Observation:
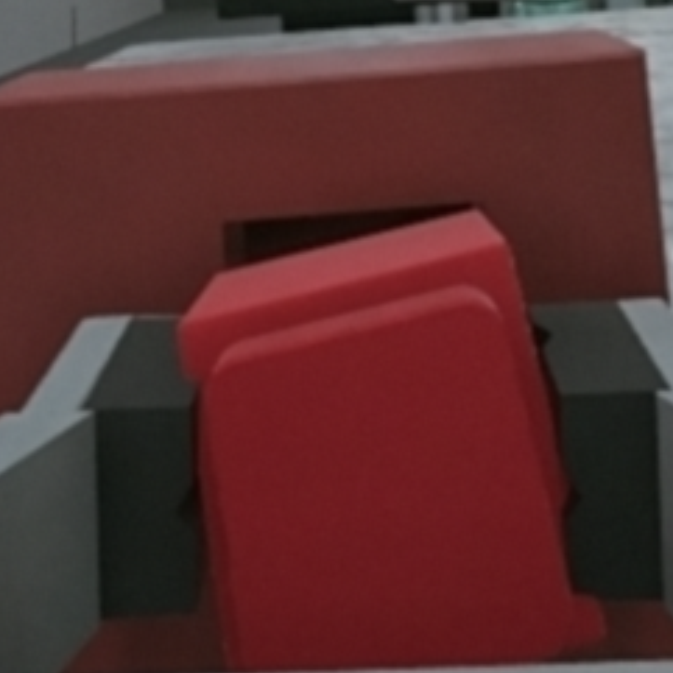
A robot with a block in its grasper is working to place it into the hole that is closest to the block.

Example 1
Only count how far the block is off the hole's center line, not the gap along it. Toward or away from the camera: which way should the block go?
Toward the camera
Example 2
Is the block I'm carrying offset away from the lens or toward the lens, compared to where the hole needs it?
It's offset away from the lens.
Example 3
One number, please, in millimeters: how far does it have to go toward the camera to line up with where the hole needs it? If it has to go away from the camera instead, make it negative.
+1.0 mm
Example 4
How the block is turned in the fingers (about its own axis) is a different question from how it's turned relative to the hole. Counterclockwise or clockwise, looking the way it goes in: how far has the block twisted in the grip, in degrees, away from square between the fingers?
counterclockwise, 11 degrees
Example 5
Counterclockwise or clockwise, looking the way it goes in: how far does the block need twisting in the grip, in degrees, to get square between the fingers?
clockwise, 11 degrees
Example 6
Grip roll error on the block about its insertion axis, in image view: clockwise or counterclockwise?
counterclockwise
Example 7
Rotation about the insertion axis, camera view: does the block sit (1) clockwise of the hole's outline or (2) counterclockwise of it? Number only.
2
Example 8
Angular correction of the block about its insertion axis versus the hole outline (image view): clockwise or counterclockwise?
clockwise
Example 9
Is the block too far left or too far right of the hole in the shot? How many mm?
Right, 1.7 mm
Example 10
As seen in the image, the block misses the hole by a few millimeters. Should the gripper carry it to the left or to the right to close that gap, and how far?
To the left, 1.7 mm
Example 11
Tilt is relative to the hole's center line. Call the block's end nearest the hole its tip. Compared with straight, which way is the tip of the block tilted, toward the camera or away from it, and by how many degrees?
Away from the camera, 11°
